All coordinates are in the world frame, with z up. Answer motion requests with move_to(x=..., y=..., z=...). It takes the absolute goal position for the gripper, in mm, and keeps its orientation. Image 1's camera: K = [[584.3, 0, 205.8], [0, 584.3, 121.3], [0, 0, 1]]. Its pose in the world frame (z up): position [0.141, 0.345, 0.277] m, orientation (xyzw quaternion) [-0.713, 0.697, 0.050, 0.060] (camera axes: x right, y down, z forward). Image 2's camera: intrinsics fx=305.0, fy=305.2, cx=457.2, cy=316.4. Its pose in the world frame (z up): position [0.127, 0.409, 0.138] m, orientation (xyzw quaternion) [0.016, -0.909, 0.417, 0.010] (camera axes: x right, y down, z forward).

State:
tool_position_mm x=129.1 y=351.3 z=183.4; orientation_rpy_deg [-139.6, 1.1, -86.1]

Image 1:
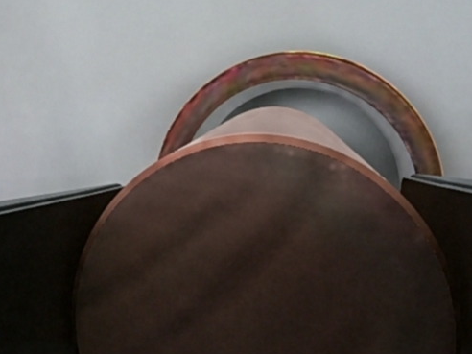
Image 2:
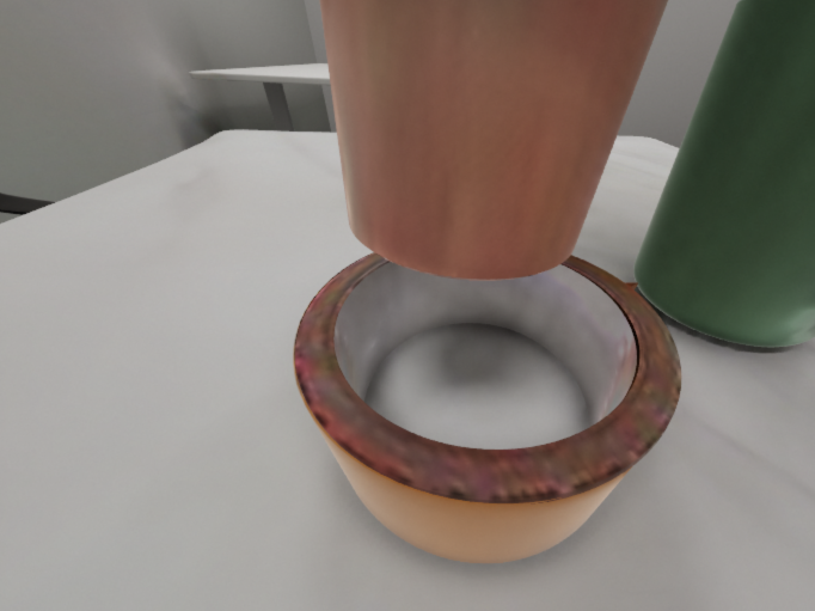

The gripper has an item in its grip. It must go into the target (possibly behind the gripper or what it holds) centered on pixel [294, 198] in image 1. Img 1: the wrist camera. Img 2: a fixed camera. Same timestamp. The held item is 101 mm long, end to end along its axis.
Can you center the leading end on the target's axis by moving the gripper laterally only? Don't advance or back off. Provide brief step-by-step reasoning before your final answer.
Now at x=129.1 y=351.3 z=183.4
Move by x=-7.0 y=-5.6 z=0.0
x: 129.1 - 7.0 = 122.1
y: 351.3 - 5.6 = 345.7
z: 183.4 + 0.0 = 183.4
=> move_to(x=122.1, y=345.7, z=183.4)
